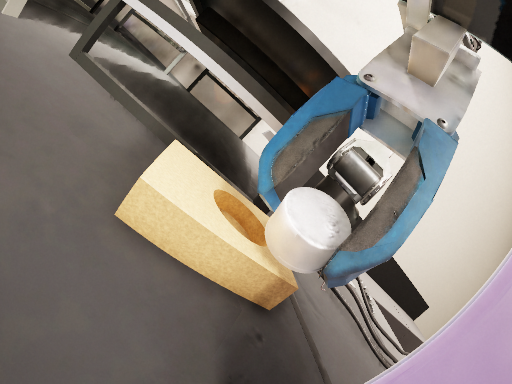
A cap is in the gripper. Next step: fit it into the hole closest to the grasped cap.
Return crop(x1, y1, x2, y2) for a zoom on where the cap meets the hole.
crop(130, 100, 370, 340)
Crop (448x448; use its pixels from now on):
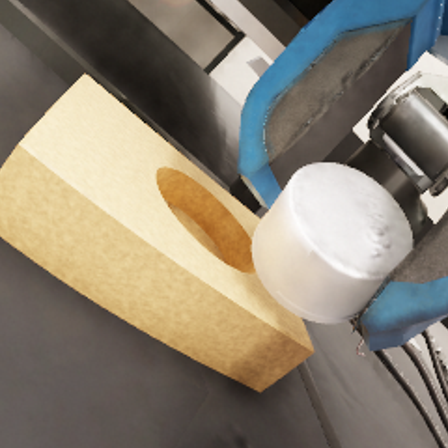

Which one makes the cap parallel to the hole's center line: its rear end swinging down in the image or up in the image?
Down

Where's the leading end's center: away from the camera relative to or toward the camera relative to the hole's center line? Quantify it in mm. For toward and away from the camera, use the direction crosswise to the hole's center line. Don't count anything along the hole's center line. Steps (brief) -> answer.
Leading end at (315, 262), hole at (210, 218)
Gap along the axis ≈ 14.1 mm
Pushed straight in, it lands at (280, 292)
Its miss has a component of 1.7 px away from the camera
Scale that way ≈ 1.0 px/mm
Offset = 1.7 / 1.0 = 1.7 mm
Answer: Away, 1.7 mm

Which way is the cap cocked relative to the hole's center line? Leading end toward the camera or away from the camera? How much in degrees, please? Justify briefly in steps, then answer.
If it were straight, the cap would be seen about 78° from end-on
It's seen about 44° from end-on
Its rear end leans 78 - 44 = 34° toward the camera, so its leading end points away from the camera
Answer: Away, 34°

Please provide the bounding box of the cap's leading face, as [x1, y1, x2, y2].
[251, 208, 372, 324]

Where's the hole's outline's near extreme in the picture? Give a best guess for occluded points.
(185, 228)

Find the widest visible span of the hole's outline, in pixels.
144 px

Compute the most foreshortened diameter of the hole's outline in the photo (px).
44 px

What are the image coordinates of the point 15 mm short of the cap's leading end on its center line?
(340, 233)

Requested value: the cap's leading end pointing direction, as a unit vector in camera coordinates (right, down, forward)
[-0.33, 0.66, 0.68]

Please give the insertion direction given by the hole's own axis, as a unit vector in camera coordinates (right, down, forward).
[-0.70, 0.69, 0.19]

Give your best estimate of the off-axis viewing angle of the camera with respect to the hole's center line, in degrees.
72°

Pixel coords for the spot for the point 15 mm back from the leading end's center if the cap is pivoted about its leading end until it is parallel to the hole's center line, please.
(352, 228)

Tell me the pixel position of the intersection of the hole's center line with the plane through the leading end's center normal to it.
(242, 186)
